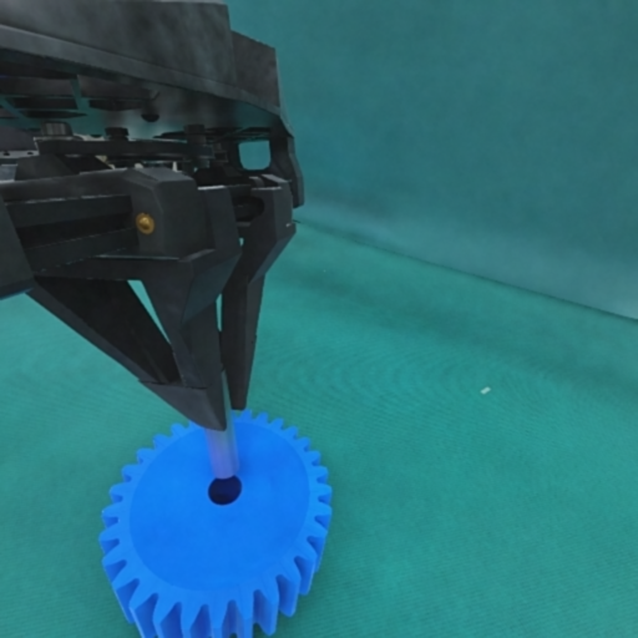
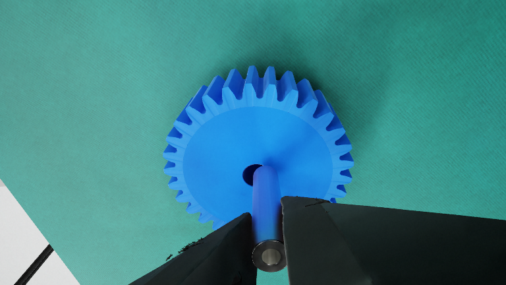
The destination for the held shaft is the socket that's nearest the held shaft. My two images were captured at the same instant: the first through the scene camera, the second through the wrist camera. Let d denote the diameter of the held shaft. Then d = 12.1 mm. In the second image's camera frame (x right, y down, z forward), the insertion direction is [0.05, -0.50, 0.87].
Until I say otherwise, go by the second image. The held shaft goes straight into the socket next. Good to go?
No. Tilt the held shaft's tail end 11 degrees away from the camera, pivoting on its leading end. Move the held shaft 0.004 m left and 0.004 m away from the camera. Then guide it straight in.
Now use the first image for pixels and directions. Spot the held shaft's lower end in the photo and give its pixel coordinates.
[226, 468]
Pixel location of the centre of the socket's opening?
[225, 489]
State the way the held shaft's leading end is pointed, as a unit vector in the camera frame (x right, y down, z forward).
[0.02, 0.92, 0.40]
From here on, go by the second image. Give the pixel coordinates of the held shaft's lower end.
[265, 176]
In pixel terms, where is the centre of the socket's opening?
[256, 176]
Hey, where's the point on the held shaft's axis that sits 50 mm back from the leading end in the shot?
[270, 249]
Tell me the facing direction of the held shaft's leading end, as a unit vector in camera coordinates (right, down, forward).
[0.01, -0.32, 0.95]
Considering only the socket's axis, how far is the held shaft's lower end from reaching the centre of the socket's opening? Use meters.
0.006 m
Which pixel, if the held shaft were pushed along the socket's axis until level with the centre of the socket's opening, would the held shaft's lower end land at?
[265, 169]
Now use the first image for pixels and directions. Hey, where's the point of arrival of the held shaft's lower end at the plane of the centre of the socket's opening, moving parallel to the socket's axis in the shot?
[226, 476]
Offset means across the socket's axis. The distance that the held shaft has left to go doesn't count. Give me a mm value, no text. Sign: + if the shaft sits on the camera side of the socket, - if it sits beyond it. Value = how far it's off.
-6
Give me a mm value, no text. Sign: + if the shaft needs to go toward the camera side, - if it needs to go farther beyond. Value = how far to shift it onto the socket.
6
